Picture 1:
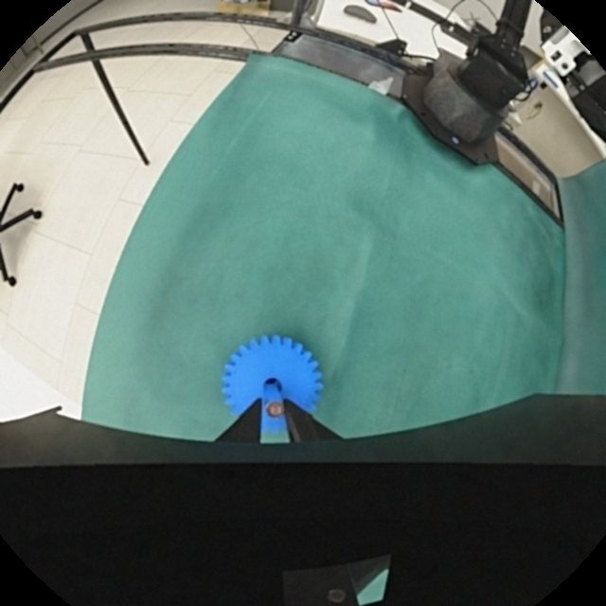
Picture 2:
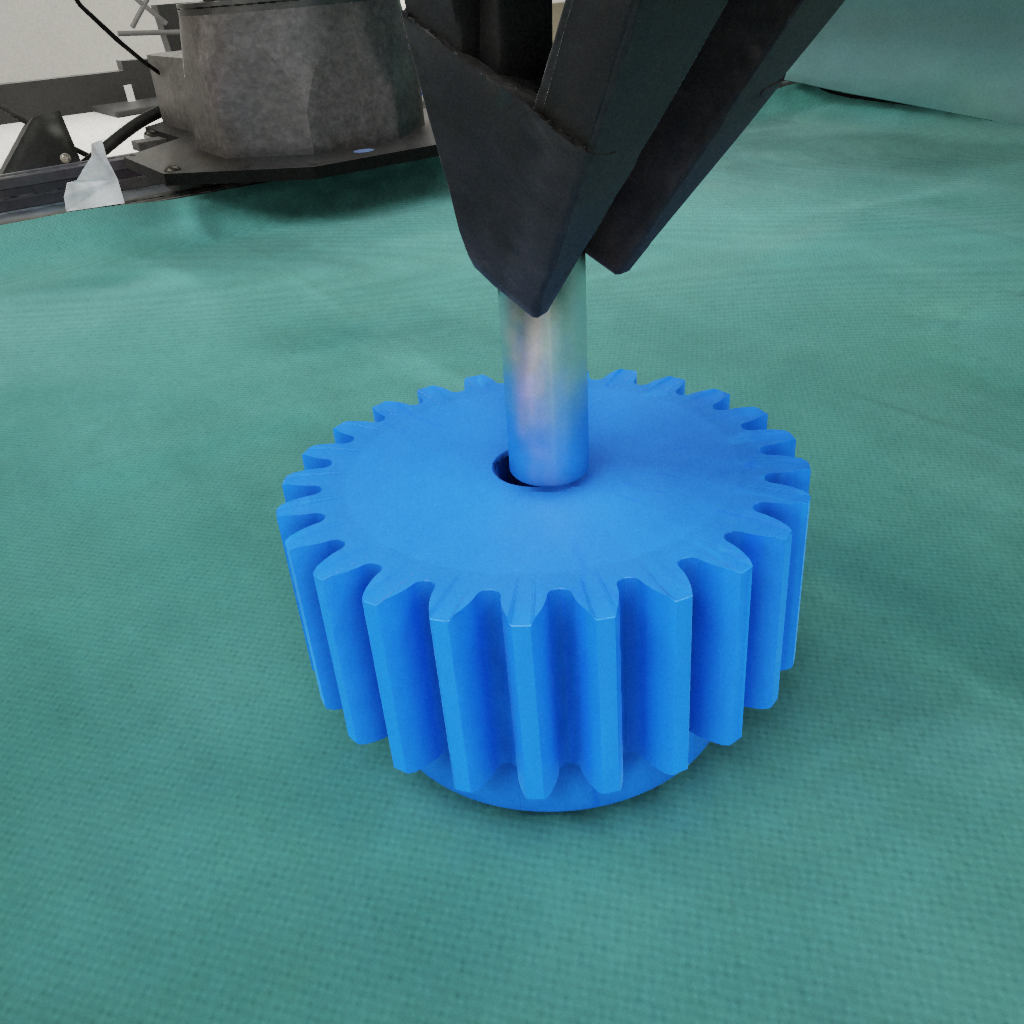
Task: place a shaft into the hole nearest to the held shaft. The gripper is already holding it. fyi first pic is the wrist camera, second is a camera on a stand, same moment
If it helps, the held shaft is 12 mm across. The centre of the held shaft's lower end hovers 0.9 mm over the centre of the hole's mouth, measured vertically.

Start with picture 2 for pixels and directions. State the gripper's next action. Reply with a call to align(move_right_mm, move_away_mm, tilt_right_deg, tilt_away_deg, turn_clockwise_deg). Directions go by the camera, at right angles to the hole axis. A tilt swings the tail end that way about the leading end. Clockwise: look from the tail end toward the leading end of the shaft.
align(-1.5, 3.7, -1, 1, 0)
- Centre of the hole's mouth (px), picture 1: (272, 386)
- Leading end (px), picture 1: (270, 391)
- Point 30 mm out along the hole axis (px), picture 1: (275, 395)
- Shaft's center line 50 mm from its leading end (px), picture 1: (275, 409)
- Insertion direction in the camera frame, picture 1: [-0.17, 0.12, 0.98]
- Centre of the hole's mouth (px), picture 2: (539, 463)
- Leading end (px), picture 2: (549, 468)
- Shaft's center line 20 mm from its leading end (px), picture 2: (544, 343)
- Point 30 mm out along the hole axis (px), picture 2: (526, 272)
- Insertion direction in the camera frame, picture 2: [0.08, 0.86, 0.50]
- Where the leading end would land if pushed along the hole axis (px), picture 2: (549, 474)
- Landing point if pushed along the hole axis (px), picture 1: (270, 390)
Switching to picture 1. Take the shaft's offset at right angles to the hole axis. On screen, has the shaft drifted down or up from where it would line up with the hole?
Down
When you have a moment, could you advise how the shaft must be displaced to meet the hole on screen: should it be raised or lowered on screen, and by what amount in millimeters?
Raised, 3.5 mm
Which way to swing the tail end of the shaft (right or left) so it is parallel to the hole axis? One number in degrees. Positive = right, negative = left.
0
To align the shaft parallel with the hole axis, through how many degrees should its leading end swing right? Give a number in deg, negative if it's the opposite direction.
0
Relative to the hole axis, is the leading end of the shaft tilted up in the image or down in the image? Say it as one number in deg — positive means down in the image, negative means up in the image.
-1
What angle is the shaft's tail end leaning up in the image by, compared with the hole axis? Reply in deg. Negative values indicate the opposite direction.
-1
